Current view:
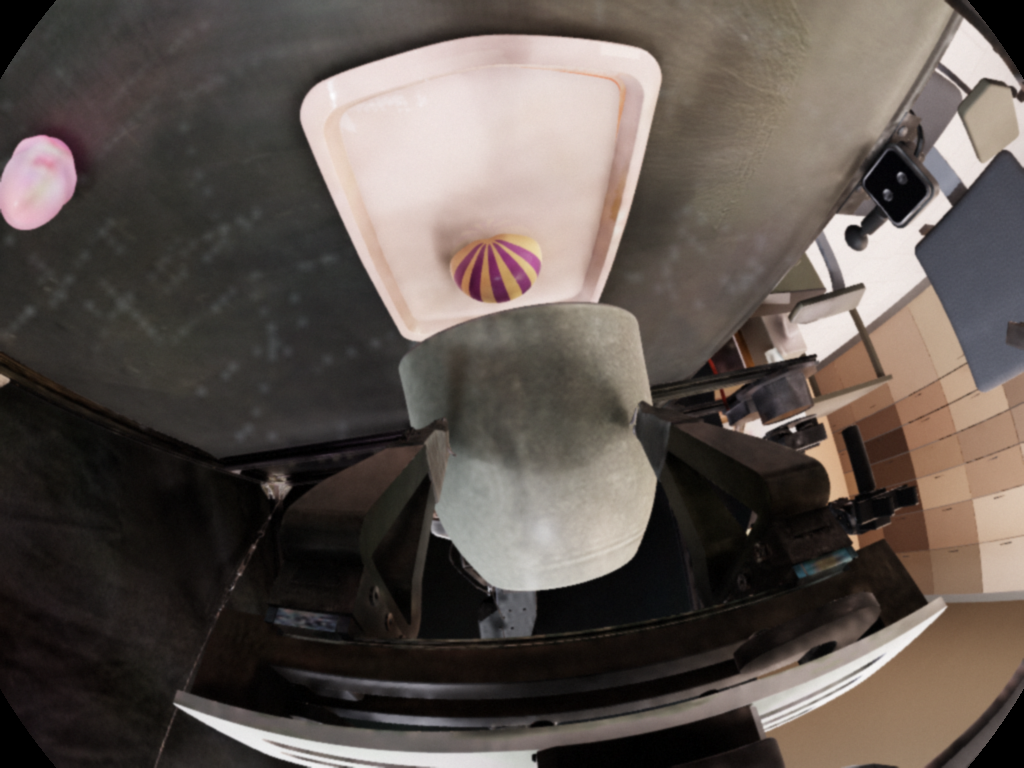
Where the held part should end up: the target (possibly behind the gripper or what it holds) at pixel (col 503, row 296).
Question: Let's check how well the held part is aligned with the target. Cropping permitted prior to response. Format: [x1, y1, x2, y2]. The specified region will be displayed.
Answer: [310, 160, 630, 480]
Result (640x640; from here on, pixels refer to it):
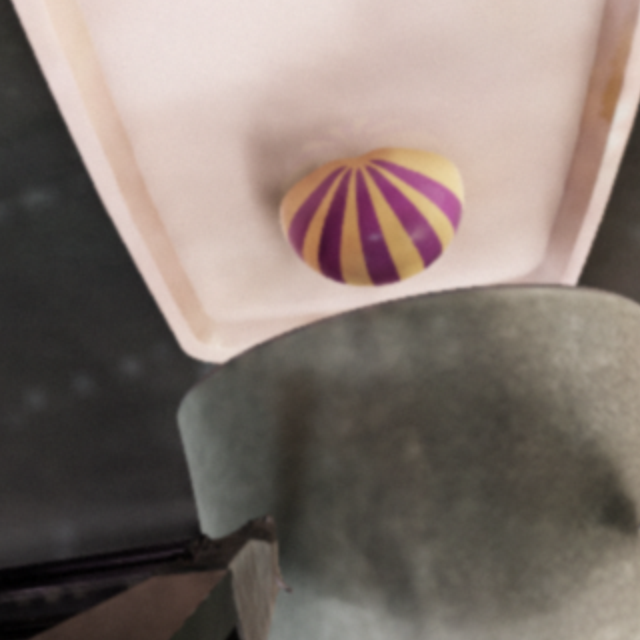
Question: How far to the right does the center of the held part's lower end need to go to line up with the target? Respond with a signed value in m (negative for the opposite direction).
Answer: -0.003
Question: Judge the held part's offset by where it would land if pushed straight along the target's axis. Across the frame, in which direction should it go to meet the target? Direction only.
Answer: left
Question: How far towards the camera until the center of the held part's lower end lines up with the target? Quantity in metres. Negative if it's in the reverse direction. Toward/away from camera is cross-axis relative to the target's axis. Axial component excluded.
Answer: -0.009
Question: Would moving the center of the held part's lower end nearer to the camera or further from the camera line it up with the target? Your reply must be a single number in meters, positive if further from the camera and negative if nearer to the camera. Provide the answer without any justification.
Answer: +0.009
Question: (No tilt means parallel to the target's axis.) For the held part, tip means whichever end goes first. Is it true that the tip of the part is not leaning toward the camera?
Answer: No
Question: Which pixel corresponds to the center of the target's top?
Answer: (386, 273)
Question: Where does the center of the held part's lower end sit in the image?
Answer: (421, 381)
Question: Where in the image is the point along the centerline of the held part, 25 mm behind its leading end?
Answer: (439, 475)
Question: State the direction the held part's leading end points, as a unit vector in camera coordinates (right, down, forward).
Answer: [-0.18, -0.96, 0.21]
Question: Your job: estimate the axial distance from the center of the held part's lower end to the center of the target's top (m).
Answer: 0.041
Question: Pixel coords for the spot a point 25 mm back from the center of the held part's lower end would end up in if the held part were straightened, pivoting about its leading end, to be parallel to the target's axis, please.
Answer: (439, 471)
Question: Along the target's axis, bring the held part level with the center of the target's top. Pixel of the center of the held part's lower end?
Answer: (394, 253)
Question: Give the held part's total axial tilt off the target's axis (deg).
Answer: 9
